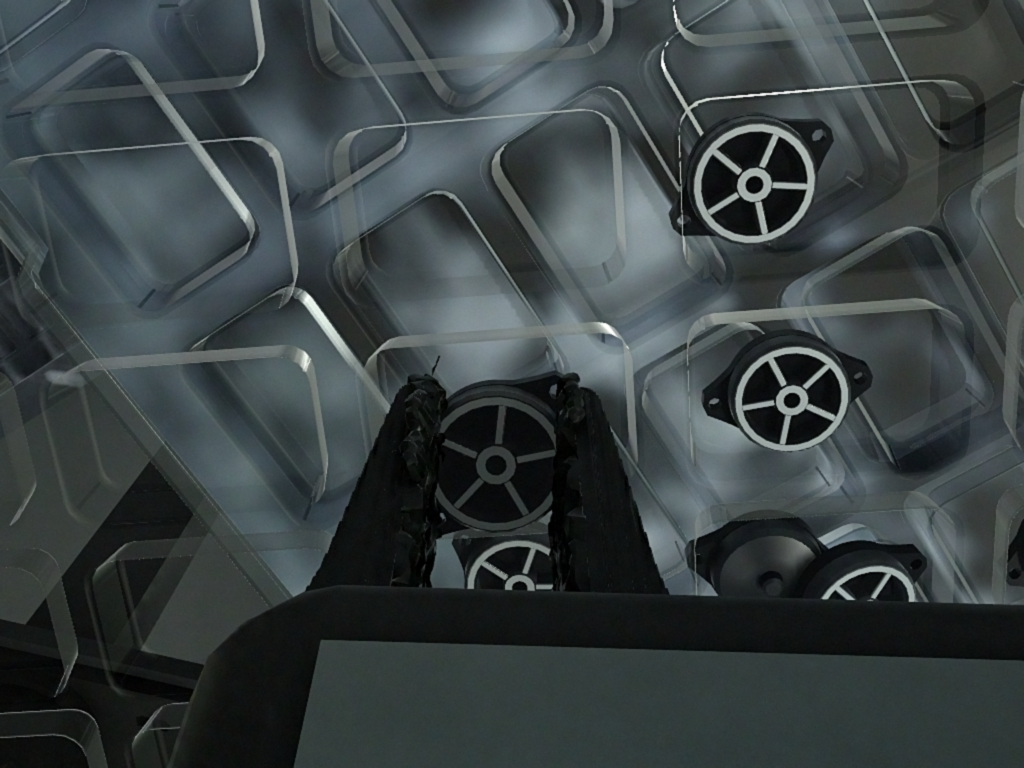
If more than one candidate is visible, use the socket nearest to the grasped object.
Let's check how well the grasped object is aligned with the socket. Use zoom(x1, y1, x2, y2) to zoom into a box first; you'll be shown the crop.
zoom(260, 120, 800, 660)
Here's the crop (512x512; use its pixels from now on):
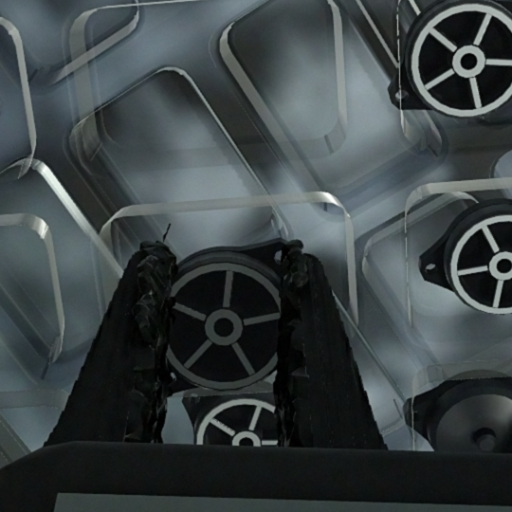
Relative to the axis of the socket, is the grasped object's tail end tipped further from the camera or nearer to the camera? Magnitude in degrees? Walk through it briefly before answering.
Leading end at (225, 313)
10 mm back along its center line: (222, 334)
If it were straight, that would be at (222, 344)
The difference has a component of 9.6 px nearer to the camera
At about 7.02 px/mm, that's 9.6 / 7.02 = 1.4 mm
Its tail end leans asin(1.4 / 10) = 8° that way, so its leading end points further from the camera
Answer: Nearer, 8°
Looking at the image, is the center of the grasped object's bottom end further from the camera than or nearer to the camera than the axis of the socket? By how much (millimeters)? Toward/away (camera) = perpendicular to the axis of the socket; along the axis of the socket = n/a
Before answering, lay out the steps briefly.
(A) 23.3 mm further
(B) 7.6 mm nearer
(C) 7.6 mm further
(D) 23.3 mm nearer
Leading end at (225, 313), socket at (228, 286)
Gap along the axis ≈ 28.2 mm
Pushed straight in, it lands at (232, 242)
Its miss has a component of 43.7 px nearer to the camera
Scale that way ≈ 5.74 px/mm
Offset = 43.7 / 5.74 = 7.6 mm
Answer: B
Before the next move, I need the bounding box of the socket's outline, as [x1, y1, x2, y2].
[90, 199, 361, 367]
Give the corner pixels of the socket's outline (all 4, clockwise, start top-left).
(90, 218), (353, 199), (361, 351), (111, 367)
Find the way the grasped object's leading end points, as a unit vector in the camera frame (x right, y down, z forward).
[0.02, -0.22, 0.98]
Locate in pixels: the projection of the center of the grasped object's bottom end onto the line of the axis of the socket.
(221, 363)
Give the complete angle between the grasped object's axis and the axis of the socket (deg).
8°
